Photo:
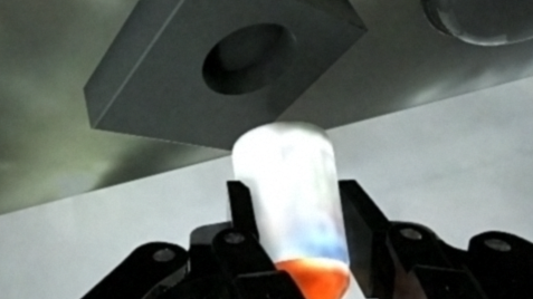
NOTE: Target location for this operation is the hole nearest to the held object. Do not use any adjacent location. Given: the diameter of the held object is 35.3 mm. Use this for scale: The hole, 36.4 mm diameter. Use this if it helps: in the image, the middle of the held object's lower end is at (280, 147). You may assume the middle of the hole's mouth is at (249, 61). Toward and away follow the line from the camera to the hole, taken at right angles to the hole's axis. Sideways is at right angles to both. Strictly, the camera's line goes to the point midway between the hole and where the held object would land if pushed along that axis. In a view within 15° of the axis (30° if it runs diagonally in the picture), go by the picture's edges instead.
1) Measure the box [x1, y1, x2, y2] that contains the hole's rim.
[202, 23, 297, 95]

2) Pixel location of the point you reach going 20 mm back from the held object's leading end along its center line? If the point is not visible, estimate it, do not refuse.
(288, 198)

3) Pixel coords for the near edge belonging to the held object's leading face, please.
(269, 122)

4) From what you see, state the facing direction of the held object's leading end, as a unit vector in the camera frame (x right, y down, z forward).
[-0.04, -0.84, 0.55]

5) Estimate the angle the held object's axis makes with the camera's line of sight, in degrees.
59.9

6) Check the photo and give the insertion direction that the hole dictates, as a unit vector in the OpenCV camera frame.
[-0.27, -0.78, 0.56]

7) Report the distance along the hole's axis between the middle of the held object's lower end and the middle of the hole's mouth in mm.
29.4 mm

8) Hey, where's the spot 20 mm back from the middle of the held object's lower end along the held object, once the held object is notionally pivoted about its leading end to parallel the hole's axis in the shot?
(302, 195)

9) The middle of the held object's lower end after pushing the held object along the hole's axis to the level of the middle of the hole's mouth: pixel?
(253, 86)

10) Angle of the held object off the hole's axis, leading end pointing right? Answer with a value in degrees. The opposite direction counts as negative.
13.4

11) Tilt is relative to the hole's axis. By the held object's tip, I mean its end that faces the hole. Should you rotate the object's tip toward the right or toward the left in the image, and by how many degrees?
Toward the left, 13.4°

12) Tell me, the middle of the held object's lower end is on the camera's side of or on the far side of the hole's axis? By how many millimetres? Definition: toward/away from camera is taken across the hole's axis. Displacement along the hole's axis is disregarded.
15.0 mm to the far side

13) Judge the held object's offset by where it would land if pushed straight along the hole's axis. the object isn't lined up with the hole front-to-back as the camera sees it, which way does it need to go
forward, toward the camera
